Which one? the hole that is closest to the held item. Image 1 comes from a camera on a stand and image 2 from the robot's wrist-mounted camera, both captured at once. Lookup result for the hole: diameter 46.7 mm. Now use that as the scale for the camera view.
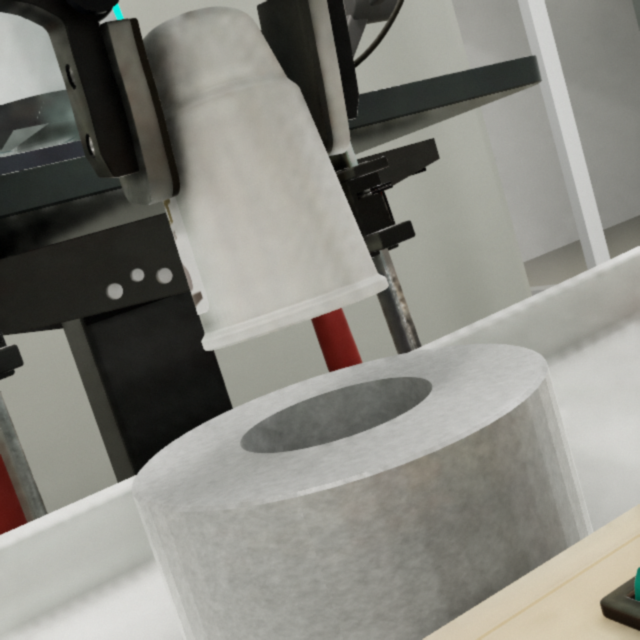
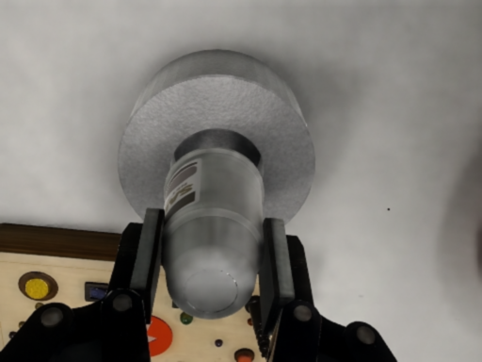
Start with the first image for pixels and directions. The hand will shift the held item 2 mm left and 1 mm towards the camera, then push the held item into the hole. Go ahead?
No. That move goes the wrong way. Swing the held item's tail end 4° towards the camera, pivoting on its leading end. Move the held item 2 mm right and 1 mm towards the camera. Then slide it straight in.
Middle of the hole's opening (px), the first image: (335, 412)
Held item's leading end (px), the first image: (297, 318)
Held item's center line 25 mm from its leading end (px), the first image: (261, 216)
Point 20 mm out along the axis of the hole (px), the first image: (310, 331)
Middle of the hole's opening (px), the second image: (217, 171)
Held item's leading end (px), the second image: (214, 192)
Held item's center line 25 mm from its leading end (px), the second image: (214, 220)
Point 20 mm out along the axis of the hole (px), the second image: (216, 192)
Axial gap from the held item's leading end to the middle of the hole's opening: 24 mm
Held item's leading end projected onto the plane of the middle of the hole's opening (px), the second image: (215, 167)
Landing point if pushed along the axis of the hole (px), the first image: (327, 413)
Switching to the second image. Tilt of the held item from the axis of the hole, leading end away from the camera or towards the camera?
Away
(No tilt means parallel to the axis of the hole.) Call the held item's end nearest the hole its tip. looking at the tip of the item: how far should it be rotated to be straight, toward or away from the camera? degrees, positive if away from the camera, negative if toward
-5°
